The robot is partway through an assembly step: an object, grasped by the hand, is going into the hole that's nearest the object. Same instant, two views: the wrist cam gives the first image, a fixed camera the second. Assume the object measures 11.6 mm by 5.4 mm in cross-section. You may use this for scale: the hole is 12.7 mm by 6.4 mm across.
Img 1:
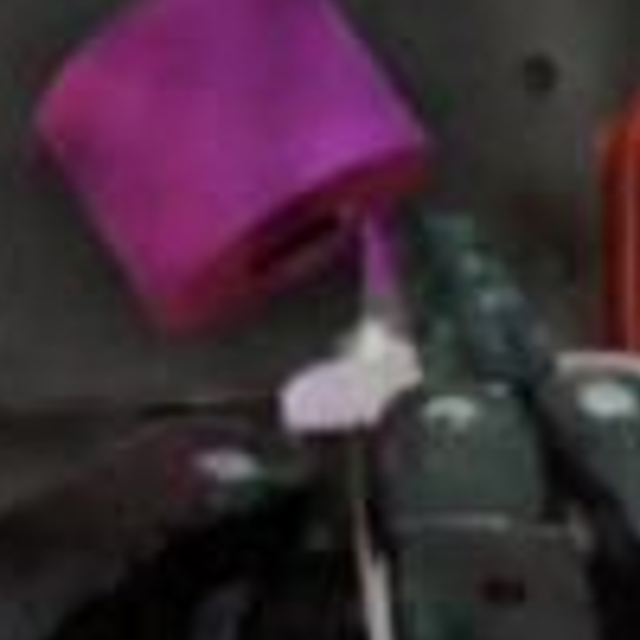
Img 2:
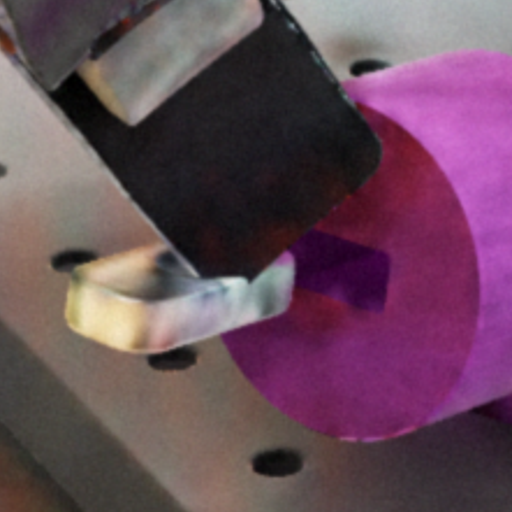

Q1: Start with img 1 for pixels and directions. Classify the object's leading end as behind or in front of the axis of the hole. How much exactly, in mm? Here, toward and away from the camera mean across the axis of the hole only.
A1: In front, 2.6 mm

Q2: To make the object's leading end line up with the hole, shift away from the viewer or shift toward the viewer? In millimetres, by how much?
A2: Away, 2.6 mm

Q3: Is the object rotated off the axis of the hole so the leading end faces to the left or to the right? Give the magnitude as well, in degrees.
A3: 0°

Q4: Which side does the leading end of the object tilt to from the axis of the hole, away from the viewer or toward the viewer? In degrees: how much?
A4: 0°
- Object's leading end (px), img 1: [354, 326]
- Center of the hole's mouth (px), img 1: [299, 240]
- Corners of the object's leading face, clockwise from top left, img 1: [318, 341], [396, 296], [388, 311], [312, 355]
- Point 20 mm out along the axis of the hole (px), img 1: [398, 392]
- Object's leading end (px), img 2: [262, 264]
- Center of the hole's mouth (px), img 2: [336, 268]
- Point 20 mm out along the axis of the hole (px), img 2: [215, 308]
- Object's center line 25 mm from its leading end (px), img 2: [101, 314]
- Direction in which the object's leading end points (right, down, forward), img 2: [0.62, -0.18, 0.76]
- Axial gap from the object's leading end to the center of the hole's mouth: 11.8 mm
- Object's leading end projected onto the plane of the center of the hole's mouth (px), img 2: [333, 242]
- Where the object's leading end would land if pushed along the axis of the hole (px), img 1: [295, 236]
